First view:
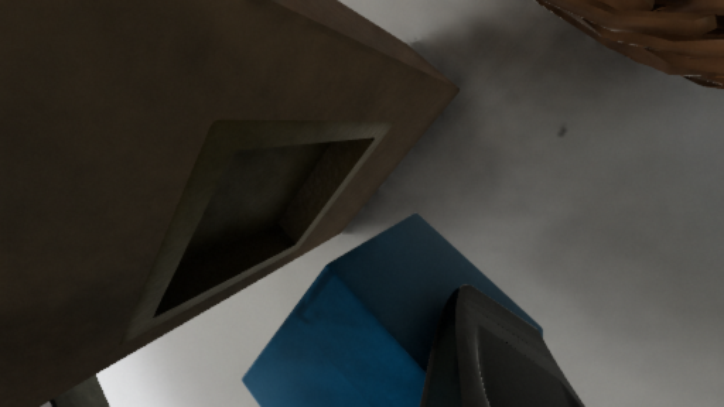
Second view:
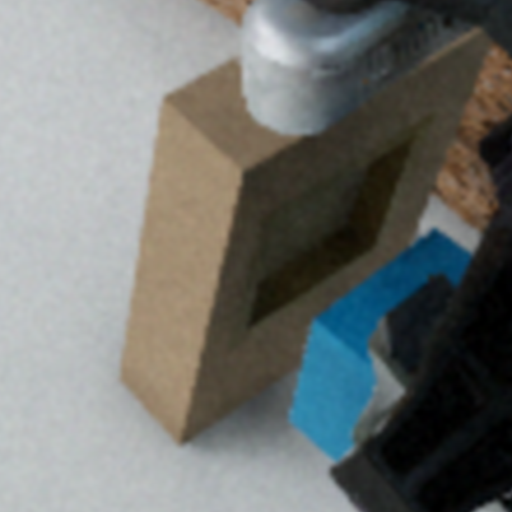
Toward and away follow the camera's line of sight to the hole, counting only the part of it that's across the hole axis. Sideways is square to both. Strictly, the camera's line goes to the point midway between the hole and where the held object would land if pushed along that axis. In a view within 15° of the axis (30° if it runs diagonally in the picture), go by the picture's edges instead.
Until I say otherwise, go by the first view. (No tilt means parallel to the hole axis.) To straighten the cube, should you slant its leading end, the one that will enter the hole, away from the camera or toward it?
toward
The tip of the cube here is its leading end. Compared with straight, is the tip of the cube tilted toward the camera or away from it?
The tip is tilted 4° away from the camera.
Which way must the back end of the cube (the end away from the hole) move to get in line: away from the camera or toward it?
Away from the camera
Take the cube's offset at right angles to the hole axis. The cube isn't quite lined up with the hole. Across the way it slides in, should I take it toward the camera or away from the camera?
toward
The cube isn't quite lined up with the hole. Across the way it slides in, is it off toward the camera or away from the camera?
away
